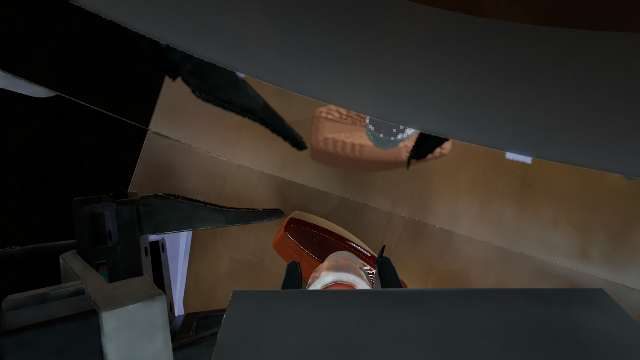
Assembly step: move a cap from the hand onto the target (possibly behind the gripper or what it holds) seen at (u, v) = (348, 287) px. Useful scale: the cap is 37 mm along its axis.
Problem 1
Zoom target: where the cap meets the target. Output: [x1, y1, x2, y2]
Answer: [280, 220, 410, 350]
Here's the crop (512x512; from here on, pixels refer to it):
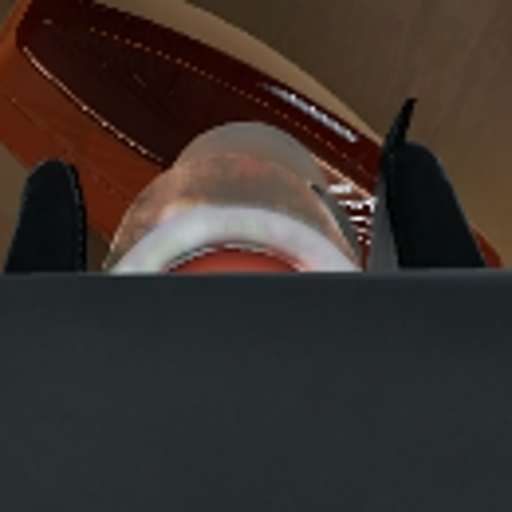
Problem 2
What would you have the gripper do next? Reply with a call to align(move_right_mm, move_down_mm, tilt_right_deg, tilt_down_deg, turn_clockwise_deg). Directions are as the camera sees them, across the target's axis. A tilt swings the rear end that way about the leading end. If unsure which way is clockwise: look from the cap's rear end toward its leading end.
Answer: align(4.1, -0.2, 3, 3, 0)
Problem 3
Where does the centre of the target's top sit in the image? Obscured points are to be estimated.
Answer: (269, 266)
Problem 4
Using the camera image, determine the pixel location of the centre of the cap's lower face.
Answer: (229, 274)
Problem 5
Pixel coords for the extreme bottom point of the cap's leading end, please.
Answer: (229, 397)
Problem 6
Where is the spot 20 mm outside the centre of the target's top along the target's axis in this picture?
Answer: (292, 320)
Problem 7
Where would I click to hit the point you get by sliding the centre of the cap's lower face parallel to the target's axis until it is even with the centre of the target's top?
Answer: (227, 268)
